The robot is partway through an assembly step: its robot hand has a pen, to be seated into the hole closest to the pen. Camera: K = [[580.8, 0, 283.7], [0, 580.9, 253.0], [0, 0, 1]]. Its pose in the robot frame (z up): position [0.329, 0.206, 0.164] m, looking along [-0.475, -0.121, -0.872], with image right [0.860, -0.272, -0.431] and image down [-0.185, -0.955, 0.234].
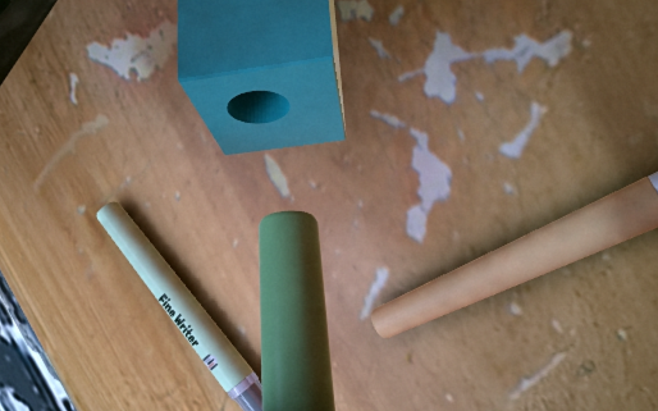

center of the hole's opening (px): (258, 107)
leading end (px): (288, 219)
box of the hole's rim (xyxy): [226, 90, 290, 123]
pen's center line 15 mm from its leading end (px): (293, 313)
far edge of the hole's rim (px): (259, 123)
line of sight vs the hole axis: 60°
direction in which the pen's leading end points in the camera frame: [-0.05, -0.95, 0.30]
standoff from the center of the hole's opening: 25.0 mm
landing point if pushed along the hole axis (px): (279, 79)
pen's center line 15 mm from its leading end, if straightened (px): (293, 313)

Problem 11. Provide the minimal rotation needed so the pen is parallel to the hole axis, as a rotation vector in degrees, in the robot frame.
[1, 0, 0]

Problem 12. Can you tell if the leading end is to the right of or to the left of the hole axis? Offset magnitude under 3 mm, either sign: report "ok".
right

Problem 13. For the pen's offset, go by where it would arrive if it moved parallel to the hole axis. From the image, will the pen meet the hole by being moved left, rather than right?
Yes

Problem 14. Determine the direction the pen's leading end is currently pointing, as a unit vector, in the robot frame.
[-0.01, 0.89, -0.46]

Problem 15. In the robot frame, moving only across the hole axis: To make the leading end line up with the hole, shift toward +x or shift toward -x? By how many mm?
7.9 mm -x

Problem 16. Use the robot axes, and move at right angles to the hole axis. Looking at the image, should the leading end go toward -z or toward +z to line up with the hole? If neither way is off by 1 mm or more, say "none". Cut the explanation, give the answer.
-z

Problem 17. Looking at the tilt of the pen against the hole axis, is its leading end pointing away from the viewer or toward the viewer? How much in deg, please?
1° away

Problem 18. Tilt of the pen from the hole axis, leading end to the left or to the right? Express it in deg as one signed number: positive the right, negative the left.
0

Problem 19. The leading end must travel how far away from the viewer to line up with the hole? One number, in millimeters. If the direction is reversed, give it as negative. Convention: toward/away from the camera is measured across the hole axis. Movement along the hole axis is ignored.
8.8

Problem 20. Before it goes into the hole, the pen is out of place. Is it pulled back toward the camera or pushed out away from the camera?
Pulled back
